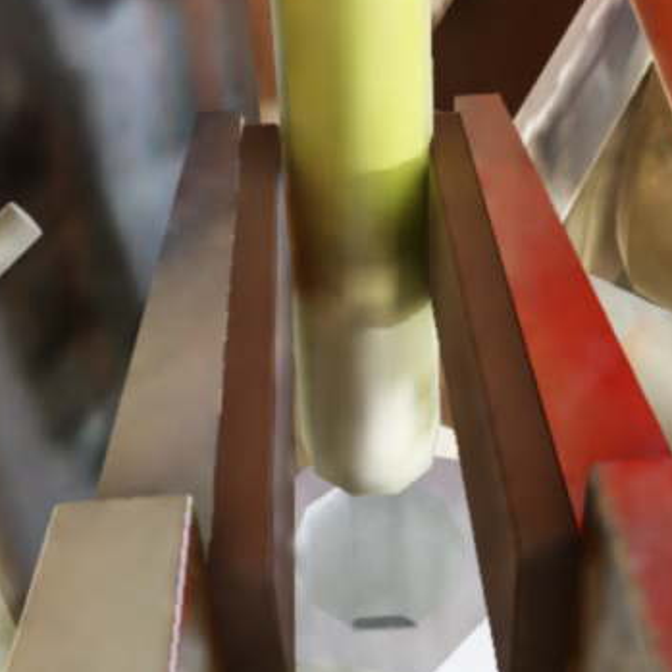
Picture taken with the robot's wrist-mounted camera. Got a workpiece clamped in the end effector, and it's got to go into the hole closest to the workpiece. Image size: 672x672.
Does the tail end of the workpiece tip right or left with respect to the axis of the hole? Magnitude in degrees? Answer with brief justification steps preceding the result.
Leading end at [370, 434]
30 mm back along its center line: [360, 212]
If it were straight, that would be at [359, 202]
The difference has a component of 0.3 px right
At about 11.71 px/mm, that's 0.3 / 11.71 = 0.0 mm
Its tail end leans asin(0.0 / 30) = 0° that way
Final answer: 0 degrees
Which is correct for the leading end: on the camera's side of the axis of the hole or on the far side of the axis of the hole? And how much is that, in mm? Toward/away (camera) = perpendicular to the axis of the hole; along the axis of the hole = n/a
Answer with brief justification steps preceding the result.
Leading end at [370, 434], hole at [378, 548]
Gap along the axis ≈ 15.7 mm
Pushed straight in, it lands at [375, 526]
Its miss has a component of 21.9 px away from the camera
Scale that way ≈ 7.45 px/mm
Offset = 21.9 / 7.45 = 2.9 mm
Final answer: Far side, 2.9 mm
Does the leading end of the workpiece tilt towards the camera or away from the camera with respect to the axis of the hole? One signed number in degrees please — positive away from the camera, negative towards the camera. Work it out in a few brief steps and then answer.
If it were straight, the workpiece would be seen about 41° from end-on
It's seen about 39° from end-on
Its tail end leans 41 - 39 = 2° towards the camera, so its leading end points away from the camera
Final answer: 2
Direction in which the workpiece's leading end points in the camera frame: [0.02, 0.74, 0.68]
